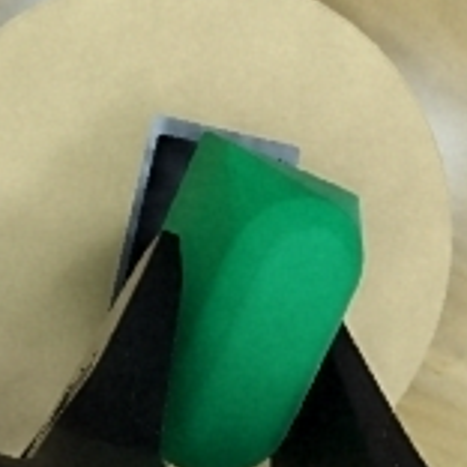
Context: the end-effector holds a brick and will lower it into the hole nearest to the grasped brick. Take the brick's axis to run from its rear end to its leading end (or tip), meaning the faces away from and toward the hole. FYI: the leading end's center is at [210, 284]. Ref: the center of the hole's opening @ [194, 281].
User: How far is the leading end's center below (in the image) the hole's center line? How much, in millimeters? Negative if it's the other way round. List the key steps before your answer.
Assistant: Leading end at [210, 284], hole at [194, 281]
Gap along the axis ≈ 8.3 mm
Pushed straight in, it lands at [200, 273]
Its miss has a component of 7.4 px toward the top of the picture
Scale that way ≈ 3.97 px/mm
Offset = 7.4 / 3.97 = 1.9 mm
So: -1.9

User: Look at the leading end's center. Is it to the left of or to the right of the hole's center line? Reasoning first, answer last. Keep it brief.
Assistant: Leading end at [210, 284], hole at [194, 281]
Gap along the axis ≈ 8.3 mm
Pushed straight in, it lands at [200, 273]
Its miss has a component of 6.2 px to the right
Scale that way ≈ 4.07 px/mm
Offset = 6.2 / 4.07 = 1.5 mm
So: Right

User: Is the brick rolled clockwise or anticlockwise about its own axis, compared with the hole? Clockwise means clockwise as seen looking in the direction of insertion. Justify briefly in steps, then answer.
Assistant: Across its leading end, its midline runs from [157, 402] to [267, 155]
Matched to the hole, that would run from [178, 406] to [245, 148]
So it's rolled about 10° clockwise
So: Clockwise

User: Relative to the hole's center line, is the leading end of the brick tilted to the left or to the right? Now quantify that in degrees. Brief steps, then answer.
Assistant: Leading end at [210, 284]
30 mm back along its center line: [251, 335]
If it were straight, that would be at [255, 330]
The difference has a component of 4.1 px to the left
At about 5.03 px/mm, that's 4.1 / 5.03 = 0.8 mm
Its rear end leans asin(0.8 / 30) = 2° that way, so its leading end points to the right
So: Right, 2 deg

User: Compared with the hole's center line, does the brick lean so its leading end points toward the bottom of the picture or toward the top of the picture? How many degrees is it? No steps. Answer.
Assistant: Up, 2 deg
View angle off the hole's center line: 23 deg
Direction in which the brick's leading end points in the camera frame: [-0.29, -0.09, 0.95]
